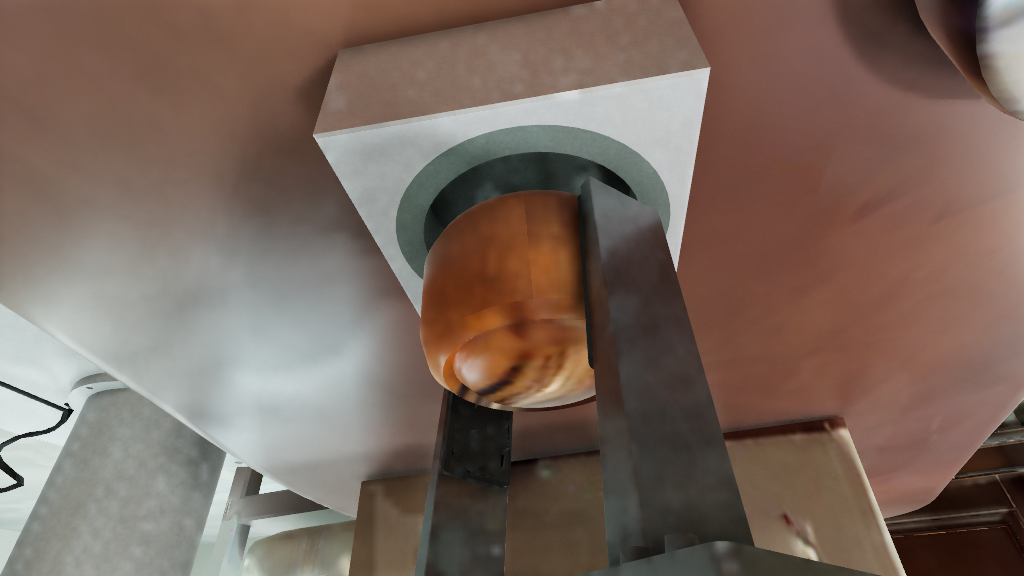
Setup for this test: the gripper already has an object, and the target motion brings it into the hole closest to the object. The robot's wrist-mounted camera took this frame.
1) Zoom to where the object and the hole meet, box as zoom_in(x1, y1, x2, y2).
zoom_in(340, 30, 750, 440)
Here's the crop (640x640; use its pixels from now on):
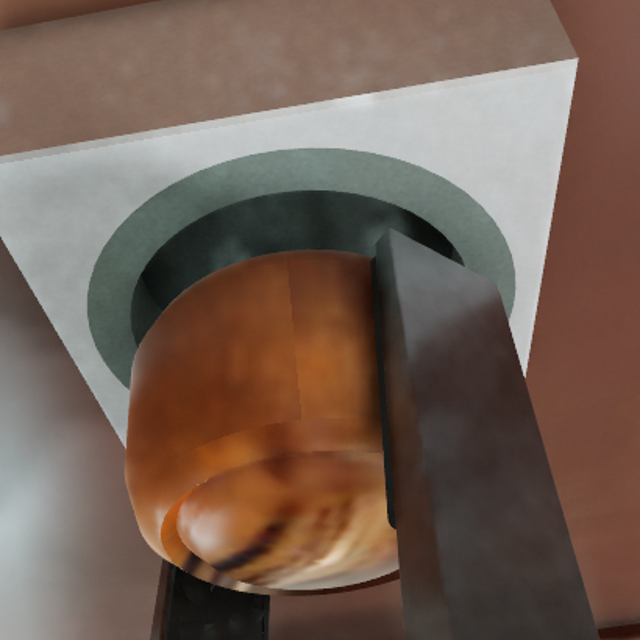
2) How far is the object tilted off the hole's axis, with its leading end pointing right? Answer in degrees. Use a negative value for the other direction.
-1
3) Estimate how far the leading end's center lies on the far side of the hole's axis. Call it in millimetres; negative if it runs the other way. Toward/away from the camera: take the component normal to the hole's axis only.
+5
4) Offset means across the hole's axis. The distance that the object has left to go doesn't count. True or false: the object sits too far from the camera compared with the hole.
True
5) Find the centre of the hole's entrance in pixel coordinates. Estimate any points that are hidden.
x=301, y=326
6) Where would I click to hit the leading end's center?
x=300, y=363
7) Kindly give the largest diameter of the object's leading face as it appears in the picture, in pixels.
314 px
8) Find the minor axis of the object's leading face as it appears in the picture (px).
200 px
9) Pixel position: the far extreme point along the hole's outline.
x=308, y=421
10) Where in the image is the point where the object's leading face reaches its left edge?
x=146, y=378
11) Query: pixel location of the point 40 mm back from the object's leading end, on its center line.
x=317, y=541
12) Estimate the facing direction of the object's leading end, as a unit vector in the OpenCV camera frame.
[-0.05, -0.80, 0.59]
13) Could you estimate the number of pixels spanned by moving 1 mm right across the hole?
4.9
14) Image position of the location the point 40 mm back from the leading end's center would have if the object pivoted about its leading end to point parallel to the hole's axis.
x=314, y=542
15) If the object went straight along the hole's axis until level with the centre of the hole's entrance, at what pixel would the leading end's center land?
x=298, y=343
